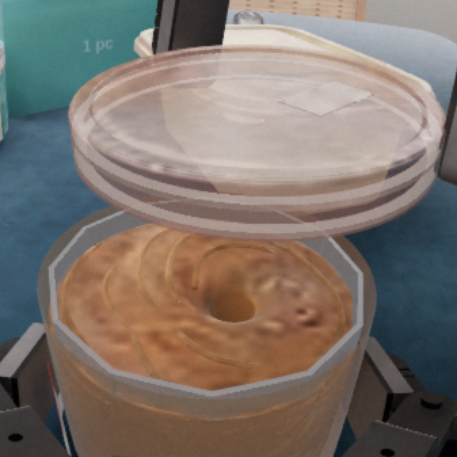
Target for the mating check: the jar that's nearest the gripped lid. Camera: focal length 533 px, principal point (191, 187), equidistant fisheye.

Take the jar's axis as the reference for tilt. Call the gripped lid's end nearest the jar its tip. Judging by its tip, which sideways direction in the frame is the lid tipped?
Right

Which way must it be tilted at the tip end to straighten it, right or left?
left

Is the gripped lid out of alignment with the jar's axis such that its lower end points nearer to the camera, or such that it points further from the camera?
Further

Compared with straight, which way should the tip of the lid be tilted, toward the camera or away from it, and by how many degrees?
Toward the camera, 3°

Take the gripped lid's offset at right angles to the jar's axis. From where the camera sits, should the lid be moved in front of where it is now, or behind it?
in front

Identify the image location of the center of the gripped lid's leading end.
(257, 136)

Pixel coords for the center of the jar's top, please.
(207, 272)

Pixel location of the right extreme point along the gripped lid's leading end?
(430, 142)

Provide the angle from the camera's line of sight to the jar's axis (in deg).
54

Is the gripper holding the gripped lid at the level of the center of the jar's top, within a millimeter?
No

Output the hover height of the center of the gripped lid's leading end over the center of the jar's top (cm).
3.15

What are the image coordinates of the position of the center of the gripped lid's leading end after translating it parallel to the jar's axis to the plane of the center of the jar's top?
(247, 246)

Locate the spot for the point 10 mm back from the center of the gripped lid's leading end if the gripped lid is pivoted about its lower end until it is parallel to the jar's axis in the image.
(260, 96)
